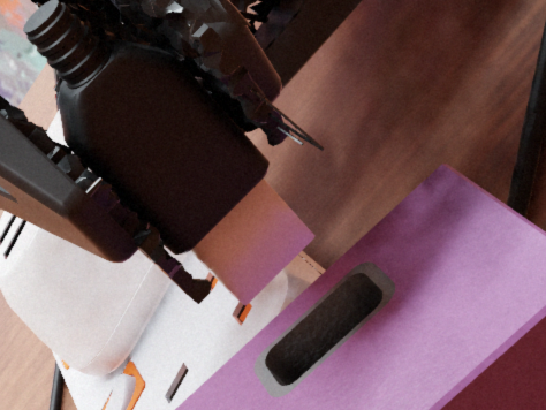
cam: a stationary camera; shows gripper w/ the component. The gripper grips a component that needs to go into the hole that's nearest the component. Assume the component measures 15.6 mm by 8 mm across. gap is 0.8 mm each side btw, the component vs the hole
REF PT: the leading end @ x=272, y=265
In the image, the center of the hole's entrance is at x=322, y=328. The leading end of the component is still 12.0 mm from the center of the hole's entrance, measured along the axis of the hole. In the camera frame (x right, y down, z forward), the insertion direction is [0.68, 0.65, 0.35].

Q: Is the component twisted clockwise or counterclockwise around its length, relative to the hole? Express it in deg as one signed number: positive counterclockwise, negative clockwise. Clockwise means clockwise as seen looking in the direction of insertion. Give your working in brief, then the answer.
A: Across its leading end, its midline runs from x=238, y=300 to x=307, y=230
Matched to the hole, that would run from x=236, y=297 to x=310, y=232
So it's rolled about 7° counterclockwise
So: 7
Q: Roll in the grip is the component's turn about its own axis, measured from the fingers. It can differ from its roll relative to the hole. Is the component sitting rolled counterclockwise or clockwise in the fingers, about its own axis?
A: Clockwise
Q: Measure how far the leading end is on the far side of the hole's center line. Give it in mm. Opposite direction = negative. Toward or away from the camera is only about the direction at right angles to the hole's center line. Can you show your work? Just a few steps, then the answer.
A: Leading end at x=272, y=265, hole at x=322, y=328
Gap along the axis ≈ 12.0 mm
Pushed straight in, it lands at x=332, y=326
Its miss has a component of 5.7 px closer to the camera
Scale that way ≈ 4.24 px/mm
Offset = 5.7 / 4.24 = 1.3 mm
So: -1.3
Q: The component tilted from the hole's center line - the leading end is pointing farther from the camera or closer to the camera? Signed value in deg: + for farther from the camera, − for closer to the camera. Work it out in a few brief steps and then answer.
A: Leading end at x=272, y=265
30 mm back along its center line: x=117, y=98
If it were straight, that would be at x=109, y=99
The difference has a component of 4.8 px closer to the camera
At about 2.79 px/mm, that's 4.8 / 2.79 = 1.7 mm
Its tail end leans asin(1.7 / 30) = 3° that way, so its leading end points farther from the camera
So: 3
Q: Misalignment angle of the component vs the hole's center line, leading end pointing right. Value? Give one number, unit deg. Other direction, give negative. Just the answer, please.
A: -1
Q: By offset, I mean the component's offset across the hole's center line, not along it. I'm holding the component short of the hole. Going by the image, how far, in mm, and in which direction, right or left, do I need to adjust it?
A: 1.1 mm, left
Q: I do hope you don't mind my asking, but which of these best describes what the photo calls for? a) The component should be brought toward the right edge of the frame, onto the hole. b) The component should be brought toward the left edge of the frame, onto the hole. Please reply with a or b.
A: b
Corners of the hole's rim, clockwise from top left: x=260, y=358, x=359, y=267, x=388, y=296, x=284, y=391
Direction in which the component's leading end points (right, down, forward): [0.65, 0.64, 0.40]
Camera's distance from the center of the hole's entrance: 17.5 cm
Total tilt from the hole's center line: 4°
